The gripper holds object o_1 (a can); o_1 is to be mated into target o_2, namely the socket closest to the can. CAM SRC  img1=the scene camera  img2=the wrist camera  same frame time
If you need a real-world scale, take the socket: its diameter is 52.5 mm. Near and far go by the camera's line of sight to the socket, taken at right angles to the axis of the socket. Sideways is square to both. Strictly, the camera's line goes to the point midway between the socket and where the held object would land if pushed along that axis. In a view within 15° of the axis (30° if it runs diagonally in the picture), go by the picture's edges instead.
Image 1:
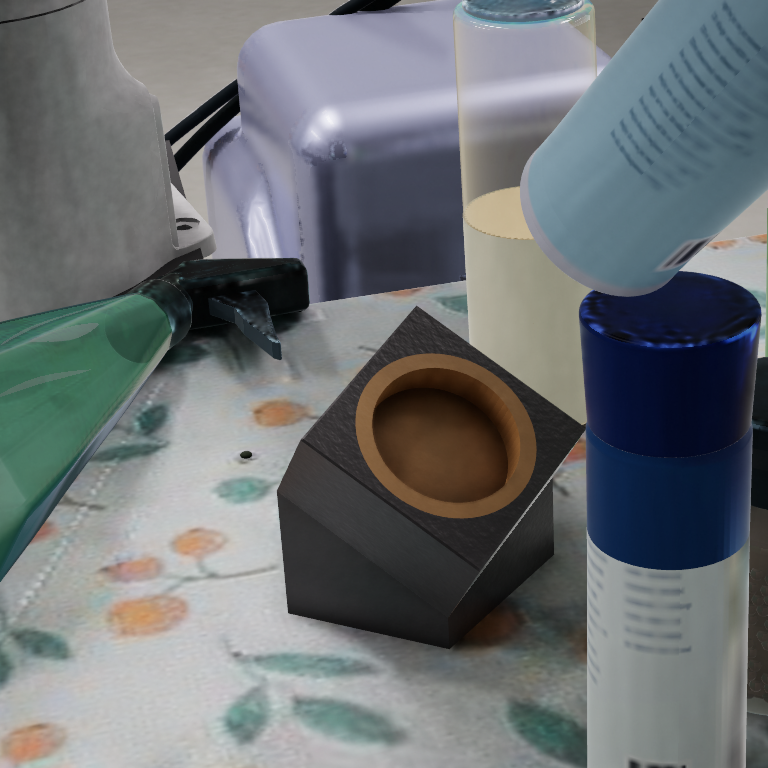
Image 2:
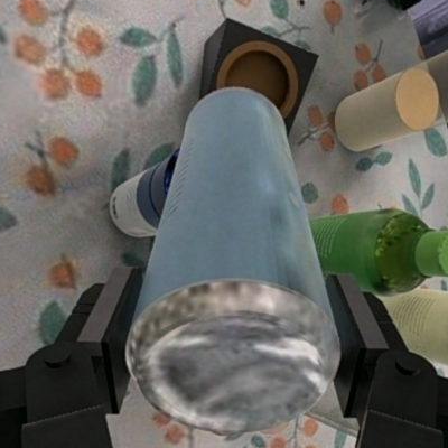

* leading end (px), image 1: [603, 215]
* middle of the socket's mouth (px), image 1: [446, 434]
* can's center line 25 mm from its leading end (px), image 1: [648, 166]
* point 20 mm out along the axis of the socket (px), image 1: [464, 404]
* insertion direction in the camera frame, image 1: [-0.26, 0.51, 0.82]
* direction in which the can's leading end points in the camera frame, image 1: [-0.39, 0.44, 0.81]
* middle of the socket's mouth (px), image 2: [257, 88]
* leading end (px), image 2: [235, 141]
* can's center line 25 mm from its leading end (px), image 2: [235, 162]
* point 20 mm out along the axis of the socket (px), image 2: [258, 92]
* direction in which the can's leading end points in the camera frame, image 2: [-0.02, -0.67, 0.74]
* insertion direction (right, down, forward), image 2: [-0.04, -0.56, 0.83]
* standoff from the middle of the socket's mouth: 15.54 cm
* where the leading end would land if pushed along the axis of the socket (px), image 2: [233, 92]
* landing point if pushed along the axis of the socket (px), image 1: [441, 482]

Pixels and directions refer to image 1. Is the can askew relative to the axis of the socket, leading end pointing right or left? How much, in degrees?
8° left

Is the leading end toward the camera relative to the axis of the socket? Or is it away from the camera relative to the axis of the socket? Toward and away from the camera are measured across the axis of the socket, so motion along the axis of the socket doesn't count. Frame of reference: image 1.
toward

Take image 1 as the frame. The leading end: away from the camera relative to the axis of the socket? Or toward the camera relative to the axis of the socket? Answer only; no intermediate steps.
toward

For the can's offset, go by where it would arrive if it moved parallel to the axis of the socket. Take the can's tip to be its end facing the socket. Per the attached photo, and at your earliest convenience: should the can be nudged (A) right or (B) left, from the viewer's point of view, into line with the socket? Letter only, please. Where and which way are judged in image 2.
A
